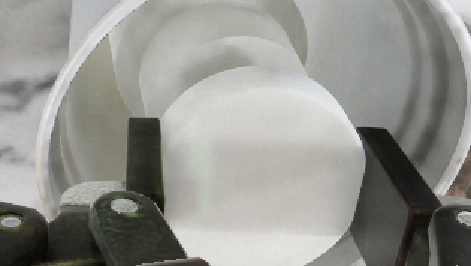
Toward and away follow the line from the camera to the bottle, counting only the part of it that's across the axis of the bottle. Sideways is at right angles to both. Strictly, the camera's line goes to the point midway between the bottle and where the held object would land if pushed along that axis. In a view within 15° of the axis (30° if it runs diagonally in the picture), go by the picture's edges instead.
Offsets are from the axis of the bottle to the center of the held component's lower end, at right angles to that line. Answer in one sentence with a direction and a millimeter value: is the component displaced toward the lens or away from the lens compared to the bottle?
It is displaced 2.9 mm away from the lens.
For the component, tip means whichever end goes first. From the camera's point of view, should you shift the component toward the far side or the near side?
The near side
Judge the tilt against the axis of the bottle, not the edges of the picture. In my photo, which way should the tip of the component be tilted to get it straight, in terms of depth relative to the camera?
Toward the camera
